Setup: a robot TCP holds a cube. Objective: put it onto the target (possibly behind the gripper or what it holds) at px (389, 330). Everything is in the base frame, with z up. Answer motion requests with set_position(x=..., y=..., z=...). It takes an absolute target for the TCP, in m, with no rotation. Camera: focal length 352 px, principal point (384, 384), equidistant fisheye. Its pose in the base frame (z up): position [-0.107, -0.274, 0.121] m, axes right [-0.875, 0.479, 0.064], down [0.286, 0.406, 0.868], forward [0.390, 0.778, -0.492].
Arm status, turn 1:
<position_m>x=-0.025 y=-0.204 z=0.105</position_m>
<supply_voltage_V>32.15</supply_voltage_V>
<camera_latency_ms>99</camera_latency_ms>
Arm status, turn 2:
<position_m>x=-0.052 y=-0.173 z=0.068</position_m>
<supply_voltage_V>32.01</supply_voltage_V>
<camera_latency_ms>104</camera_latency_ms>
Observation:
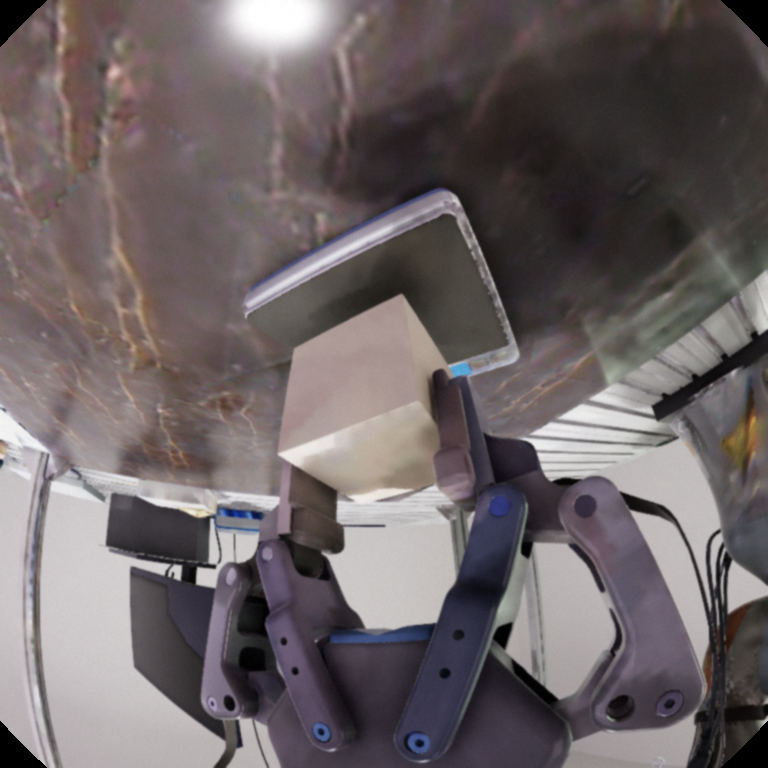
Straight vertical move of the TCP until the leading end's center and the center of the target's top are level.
set_position(x=-0.052, y=-0.173, z=0.048)
